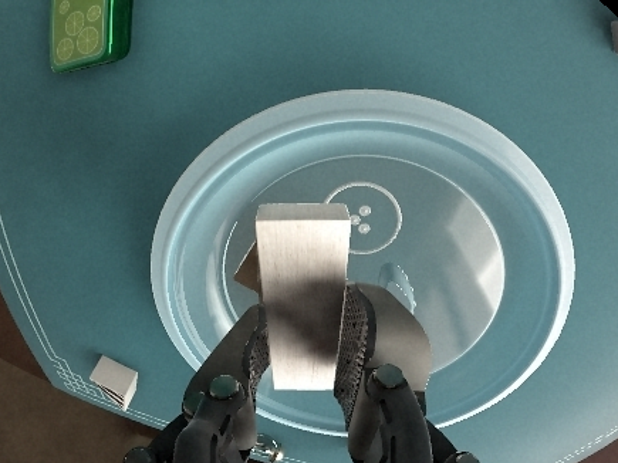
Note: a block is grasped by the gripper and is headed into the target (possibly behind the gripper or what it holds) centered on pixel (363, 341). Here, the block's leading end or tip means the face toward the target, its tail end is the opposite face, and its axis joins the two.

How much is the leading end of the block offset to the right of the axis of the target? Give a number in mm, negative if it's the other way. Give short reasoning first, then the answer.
Leading end at (303, 302), target at (363, 341)
Gap along the axis ≈ 9.7 mm
Pushed straight in, it lands at (306, 288)
Its miss has a component of 61.6 px to the left
Scale that way ≈ 2.08 px/mm
Offset = 61.6 / 2.08 = 29.6 mm
So: -29.6
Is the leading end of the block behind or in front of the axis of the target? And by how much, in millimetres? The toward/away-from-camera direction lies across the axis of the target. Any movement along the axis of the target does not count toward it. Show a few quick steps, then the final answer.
Leading end at (303, 302), target at (363, 341)
Gap along the axis ≈ 9.7 mm
Pushed straight in, it lands at (306, 288)
Its miss has a component of 48.0 px toward the viewer
Scale that way ≈ 1.54 px/mm
Offset = 48.0 / 1.54 = 31.2 mm
So: In front, 31.2 mm
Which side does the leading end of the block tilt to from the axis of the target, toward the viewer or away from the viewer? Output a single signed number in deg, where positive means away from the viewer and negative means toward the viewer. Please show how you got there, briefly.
Leading end at (303, 302)
10 mm back along its center line: (303, 318)
If it were straight, that would be at (300, 317)
The difference has a component of 0.0 px toward the viewer
At about 1.81 px/mm, that's 0.0 / 1.81 = 0.0 mm
Its tail end leans asin(0.0 / 10) = 0° that way
So: 0
